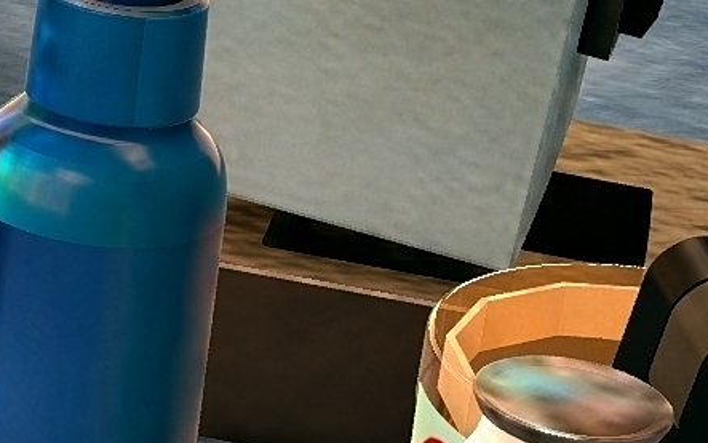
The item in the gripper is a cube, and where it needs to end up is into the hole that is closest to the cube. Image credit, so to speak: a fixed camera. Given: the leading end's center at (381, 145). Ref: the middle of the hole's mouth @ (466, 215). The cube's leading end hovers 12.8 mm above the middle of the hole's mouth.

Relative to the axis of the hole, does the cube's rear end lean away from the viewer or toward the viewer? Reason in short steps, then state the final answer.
If it were straight, the cube would be seen about 71° from end-on
It's seen about 59° from end-on
Its rear end leans 71 - 59 = 12° toward the viewer, so its leading end points away from the viewer
So: Toward
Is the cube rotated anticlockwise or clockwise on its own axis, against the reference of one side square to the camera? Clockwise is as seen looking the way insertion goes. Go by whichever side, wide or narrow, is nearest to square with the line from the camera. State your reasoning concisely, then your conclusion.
Across its leading end, its midline runs from (219, 100) to (546, 190)
Square to the camera, that would run from (215, 110) to (548, 180)
So it's rolled about 7° clockwise
So: Clockwise
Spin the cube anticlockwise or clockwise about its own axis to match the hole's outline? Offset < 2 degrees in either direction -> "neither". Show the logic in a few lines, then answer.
Across its leading end, its midline runs from (219, 100) to (546, 190)
Matched to the hole, that would run from (216, 106) to (548, 184)
So it's rolled about 4° clockwise
So: Anticlockwise
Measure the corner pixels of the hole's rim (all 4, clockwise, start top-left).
(313, 127), (654, 189), (639, 315), (259, 245)
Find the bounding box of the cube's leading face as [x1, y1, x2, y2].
[171, 25, 576, 278]
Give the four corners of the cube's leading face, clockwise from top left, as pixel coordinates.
(262, 25), (576, 110), (513, 278), (171, 182)
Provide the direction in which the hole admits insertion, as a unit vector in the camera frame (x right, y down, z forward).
[-0.13, 0.91, 0.38]
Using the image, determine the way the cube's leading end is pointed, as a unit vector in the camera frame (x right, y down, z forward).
[-0.15, 0.81, 0.56]
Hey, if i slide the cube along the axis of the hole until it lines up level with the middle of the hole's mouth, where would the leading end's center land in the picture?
(372, 202)
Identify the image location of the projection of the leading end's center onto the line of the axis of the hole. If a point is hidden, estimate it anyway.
(476, 159)
